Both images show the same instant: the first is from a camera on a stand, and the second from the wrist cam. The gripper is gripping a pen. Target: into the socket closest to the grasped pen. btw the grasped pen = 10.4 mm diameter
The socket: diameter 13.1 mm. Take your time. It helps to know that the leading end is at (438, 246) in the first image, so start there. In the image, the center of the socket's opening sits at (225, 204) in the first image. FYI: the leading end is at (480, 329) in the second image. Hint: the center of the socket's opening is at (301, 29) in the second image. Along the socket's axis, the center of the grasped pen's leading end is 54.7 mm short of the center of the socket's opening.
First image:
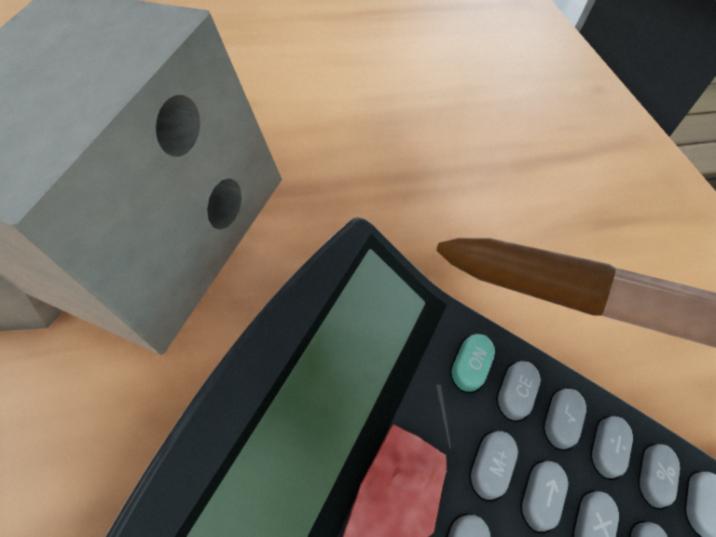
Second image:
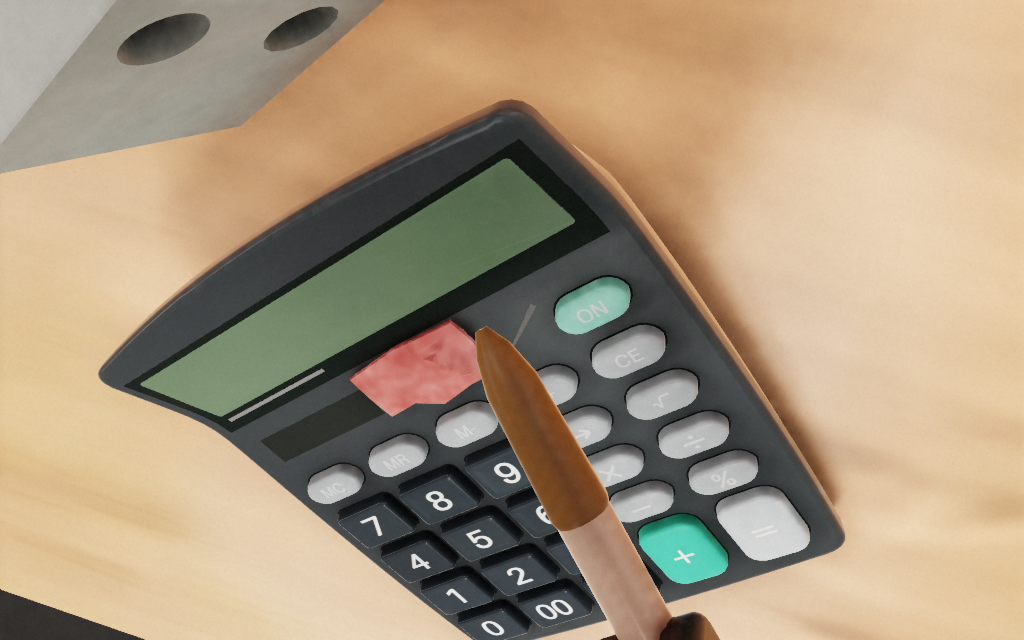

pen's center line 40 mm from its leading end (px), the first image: (641, 300)
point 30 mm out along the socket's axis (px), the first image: (329, 235)
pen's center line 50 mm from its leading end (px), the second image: (628, 597)
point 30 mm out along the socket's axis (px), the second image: (392, 200)
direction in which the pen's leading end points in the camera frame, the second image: [-0.48, -0.88, -0.07]
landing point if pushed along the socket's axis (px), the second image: (312, 14)
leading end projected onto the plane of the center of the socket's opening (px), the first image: (232, 187)
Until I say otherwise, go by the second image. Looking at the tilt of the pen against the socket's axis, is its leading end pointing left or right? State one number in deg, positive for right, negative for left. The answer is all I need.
-1
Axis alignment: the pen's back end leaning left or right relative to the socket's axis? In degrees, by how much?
right, 1°
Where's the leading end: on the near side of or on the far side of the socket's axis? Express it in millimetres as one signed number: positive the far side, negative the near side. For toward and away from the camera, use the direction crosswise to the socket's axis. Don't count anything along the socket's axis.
-3.7
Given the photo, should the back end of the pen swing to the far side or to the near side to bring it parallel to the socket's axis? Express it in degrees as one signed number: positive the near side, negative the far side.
-1
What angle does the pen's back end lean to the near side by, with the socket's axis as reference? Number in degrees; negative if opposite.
+1
